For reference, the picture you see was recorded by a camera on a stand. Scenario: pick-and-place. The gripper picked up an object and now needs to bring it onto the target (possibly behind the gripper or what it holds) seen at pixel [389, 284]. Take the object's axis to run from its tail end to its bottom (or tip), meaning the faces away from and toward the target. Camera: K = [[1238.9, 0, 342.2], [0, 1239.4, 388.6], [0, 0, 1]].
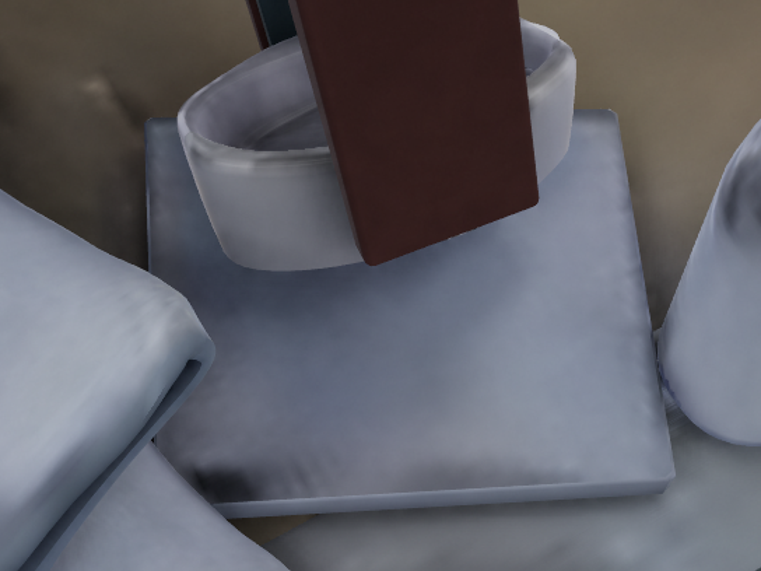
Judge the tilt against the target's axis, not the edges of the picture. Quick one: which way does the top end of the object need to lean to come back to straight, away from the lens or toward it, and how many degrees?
Toward the lens, 11°

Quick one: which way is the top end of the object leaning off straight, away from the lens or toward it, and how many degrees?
Away from the lens, 11°

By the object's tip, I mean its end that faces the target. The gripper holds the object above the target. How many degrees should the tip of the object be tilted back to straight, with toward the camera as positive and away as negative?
-11°

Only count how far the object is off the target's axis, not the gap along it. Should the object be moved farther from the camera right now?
No

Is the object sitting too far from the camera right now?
Yes

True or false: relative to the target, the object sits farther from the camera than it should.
True

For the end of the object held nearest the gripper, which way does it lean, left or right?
left

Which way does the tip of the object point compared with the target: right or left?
Right

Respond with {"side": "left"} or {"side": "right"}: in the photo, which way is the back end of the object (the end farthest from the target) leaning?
{"side": "left"}
